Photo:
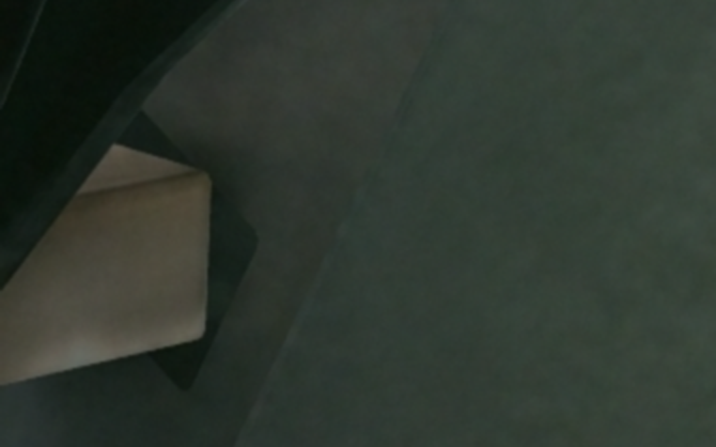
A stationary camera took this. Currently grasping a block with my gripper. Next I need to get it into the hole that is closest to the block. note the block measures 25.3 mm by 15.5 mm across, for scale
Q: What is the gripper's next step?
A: Swing the block's rear end 4.9° toward the top of the picture, pivoting on its leading end. Twist it 24.7° clockwise, as seen from its rear end. Then push it straight in.

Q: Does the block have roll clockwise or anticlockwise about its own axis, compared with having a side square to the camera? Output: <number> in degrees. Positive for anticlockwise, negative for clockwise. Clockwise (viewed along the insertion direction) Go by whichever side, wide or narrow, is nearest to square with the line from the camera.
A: -20.2

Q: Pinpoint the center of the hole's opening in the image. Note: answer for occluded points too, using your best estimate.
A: [136, 223]

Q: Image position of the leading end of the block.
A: [116, 225]

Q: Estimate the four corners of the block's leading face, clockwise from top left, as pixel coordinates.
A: [25, 112], [216, 170], [209, 340], [20, 277]

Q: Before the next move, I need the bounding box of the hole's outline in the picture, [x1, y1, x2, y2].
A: [16, 51, 262, 397]

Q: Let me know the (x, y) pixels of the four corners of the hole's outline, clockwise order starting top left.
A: [87, 51], [262, 237], [186, 397], [16, 209]

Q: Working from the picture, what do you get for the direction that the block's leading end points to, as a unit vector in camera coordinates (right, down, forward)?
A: [0.64, -0.14, 0.76]

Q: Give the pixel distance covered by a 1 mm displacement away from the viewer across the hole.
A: 7.4

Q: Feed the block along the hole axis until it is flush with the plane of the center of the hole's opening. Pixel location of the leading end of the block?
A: [134, 223]
